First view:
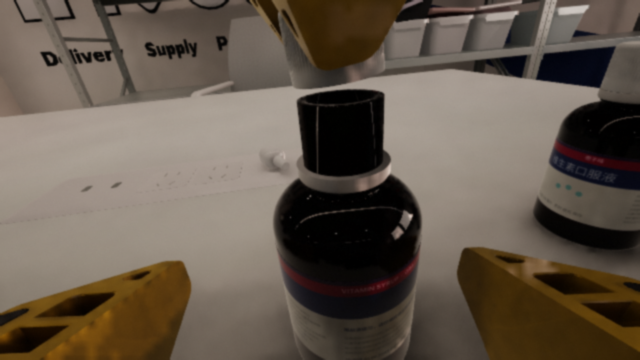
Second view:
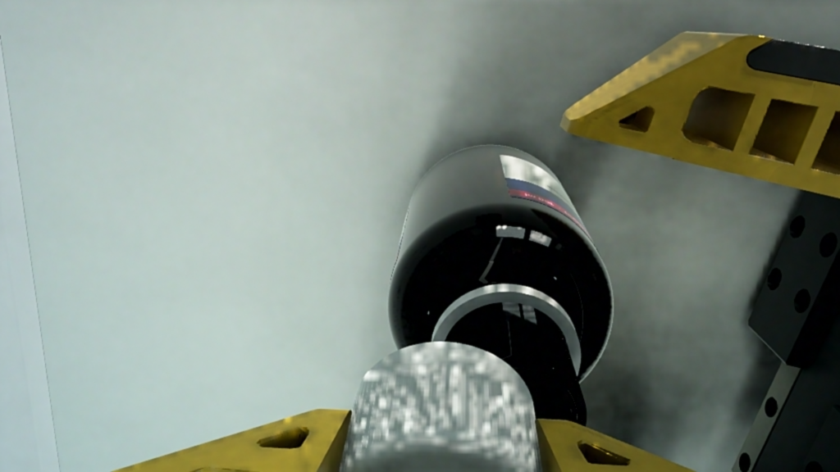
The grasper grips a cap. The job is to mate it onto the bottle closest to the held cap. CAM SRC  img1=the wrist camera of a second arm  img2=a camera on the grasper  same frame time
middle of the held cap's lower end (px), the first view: (337, 77)
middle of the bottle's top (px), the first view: (339, 96)
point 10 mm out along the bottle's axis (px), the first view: (337, 55)
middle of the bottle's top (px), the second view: (512, 418)
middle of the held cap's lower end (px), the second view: (443, 414)
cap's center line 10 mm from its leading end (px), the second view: (441, 464)
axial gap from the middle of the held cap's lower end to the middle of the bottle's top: 3.6 mm
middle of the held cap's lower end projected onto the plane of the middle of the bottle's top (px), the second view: (443, 400)
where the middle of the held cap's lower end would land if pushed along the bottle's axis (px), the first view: (338, 90)
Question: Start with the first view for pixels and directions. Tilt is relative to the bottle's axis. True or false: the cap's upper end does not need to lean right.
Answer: false
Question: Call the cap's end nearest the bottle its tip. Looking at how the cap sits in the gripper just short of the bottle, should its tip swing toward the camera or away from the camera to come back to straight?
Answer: Its tip should swing 2° toward the camera.
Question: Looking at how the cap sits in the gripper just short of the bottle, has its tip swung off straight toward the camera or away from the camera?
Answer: Its tip has swung 2° away from the camera.
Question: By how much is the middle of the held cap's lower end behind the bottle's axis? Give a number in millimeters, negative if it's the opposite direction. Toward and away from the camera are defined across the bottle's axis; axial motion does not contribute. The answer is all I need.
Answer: 11.3
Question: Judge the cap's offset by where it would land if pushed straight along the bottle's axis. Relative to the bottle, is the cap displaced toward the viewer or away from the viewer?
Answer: Away from the viewer
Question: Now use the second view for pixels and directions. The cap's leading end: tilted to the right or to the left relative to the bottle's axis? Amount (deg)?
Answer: right, 1°
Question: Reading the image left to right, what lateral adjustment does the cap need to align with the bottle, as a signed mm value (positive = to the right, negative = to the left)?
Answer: +10.7 mm
